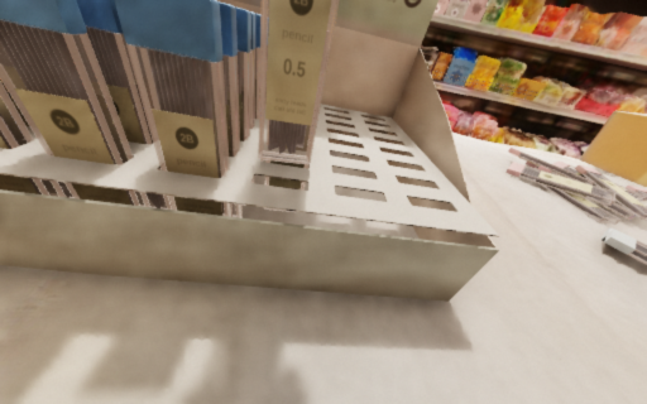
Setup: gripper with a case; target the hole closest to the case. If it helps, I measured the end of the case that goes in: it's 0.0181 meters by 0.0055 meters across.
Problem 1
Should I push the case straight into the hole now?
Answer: Not yet. Twist the case 5 deg clockwise, as seen from its top. Then guide it straight in.
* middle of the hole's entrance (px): (285, 161)
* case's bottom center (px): (284, 158)
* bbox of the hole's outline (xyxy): [260, 154, 309, 168]
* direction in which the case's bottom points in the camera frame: [-0.20, 0.77, 0.61]
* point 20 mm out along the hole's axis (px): (291, 104)
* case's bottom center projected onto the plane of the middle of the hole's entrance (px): (284, 161)
